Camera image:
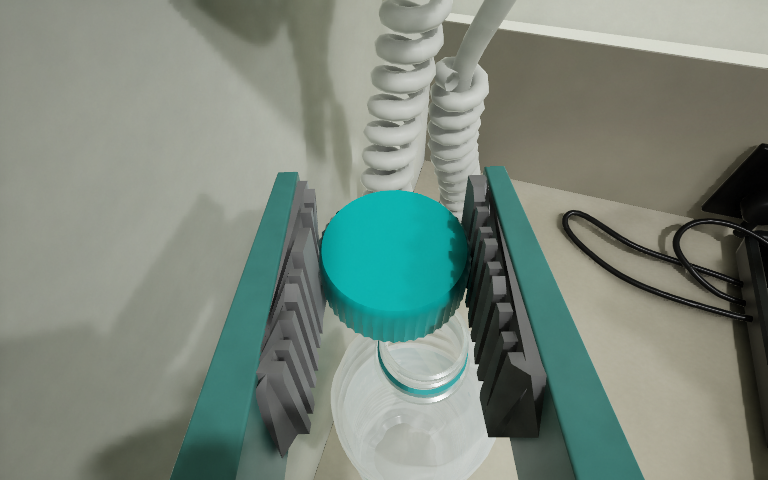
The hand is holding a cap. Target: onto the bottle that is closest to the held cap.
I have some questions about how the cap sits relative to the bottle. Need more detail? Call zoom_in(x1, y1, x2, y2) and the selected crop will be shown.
zoom_in(280, 200, 560, 480)
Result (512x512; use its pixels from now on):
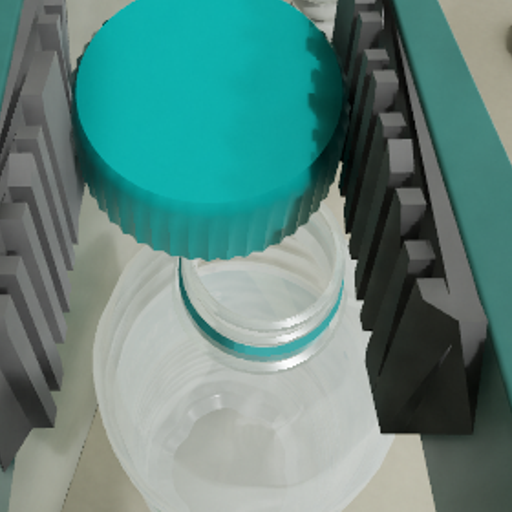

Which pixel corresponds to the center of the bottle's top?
[264, 247]

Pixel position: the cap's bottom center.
[208, 136]

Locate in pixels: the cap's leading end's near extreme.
[195, 261]

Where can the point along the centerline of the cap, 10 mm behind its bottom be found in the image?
[208, 91]

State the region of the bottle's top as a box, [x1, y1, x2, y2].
[181, 172, 346, 330]

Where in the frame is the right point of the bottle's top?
[347, 254]

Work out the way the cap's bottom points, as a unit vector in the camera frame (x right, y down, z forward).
[0.02, 0.57, 0.82]

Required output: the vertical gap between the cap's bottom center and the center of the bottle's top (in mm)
42.1 mm

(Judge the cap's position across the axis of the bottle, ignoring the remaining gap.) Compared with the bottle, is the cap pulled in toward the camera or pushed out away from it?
Pulled in

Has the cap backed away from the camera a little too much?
No

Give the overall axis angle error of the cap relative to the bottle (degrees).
1 degree
